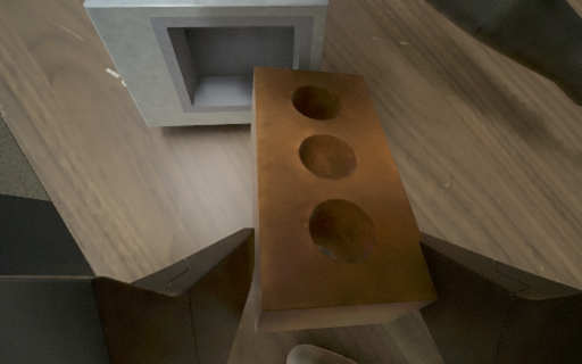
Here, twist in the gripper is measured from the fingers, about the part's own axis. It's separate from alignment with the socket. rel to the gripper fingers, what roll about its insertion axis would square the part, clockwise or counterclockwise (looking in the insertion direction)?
counterclockwise

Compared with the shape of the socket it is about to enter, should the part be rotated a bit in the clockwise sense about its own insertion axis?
No

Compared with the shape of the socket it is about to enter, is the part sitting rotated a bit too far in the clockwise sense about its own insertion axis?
Yes

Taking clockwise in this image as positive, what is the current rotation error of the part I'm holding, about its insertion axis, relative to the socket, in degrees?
+7°

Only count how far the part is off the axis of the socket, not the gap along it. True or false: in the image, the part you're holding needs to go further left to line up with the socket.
True

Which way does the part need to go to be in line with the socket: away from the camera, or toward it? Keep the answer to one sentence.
It needs to go toward the camera.

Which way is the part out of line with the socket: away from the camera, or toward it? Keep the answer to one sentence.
It is out of line away from the camera.

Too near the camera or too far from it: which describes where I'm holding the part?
Too far from it.
